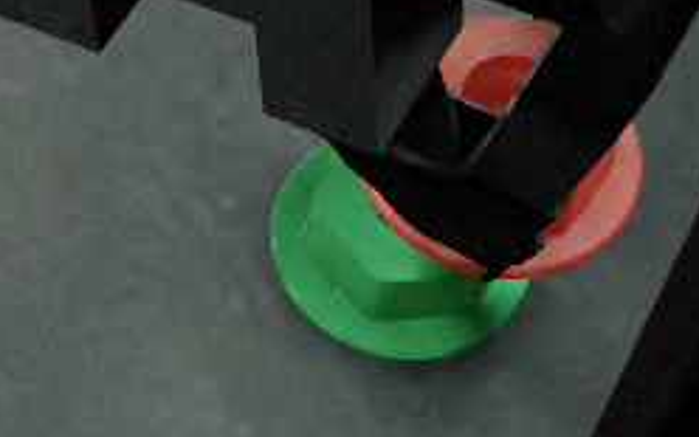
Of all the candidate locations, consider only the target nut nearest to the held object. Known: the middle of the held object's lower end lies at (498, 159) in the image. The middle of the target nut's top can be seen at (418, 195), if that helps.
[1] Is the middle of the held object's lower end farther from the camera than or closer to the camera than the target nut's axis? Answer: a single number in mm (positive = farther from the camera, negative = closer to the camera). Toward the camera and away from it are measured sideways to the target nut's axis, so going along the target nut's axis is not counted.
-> -4.5
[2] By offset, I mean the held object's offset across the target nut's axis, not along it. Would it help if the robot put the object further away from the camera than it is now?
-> Yes
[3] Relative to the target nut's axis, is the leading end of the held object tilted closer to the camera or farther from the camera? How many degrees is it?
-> Closer, 1 degree
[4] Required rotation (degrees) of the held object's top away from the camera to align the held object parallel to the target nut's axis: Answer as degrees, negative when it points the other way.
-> -1
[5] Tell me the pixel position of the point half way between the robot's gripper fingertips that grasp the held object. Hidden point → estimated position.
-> (539, 149)
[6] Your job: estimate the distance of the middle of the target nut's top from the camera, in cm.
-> 36.6 cm
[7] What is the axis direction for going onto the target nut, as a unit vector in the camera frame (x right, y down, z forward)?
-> [-0.20, 0.56, 0.81]
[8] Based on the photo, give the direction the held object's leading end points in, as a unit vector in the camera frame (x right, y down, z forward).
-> [-0.16, 0.59, 0.79]
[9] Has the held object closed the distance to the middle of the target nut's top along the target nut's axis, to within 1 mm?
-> No
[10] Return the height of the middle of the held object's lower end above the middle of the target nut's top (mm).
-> 20.0 mm
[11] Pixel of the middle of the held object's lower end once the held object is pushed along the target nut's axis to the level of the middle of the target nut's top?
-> (468, 244)
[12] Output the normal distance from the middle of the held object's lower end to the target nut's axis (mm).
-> 9.1 mm
